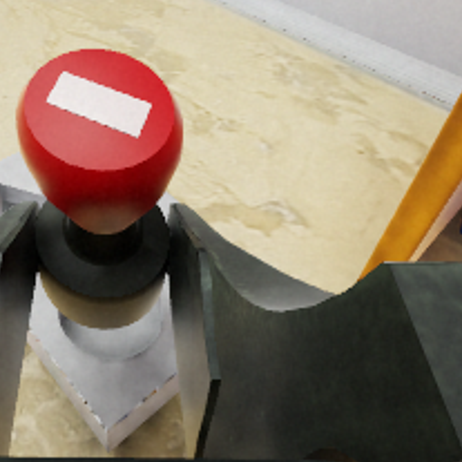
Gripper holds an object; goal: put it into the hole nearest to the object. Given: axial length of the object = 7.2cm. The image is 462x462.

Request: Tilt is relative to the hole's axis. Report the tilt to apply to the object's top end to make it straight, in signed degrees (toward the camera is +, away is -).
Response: -11.3°
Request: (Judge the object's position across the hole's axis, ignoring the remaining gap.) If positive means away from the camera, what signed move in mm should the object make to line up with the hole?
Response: +9.9 mm
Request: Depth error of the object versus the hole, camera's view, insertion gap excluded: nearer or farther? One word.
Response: nearer
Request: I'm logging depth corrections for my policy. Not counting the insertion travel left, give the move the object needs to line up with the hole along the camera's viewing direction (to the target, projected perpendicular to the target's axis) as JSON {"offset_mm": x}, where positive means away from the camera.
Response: {"offset_mm": 9.9}
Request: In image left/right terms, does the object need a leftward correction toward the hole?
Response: No
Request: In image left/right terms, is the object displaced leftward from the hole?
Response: Yes
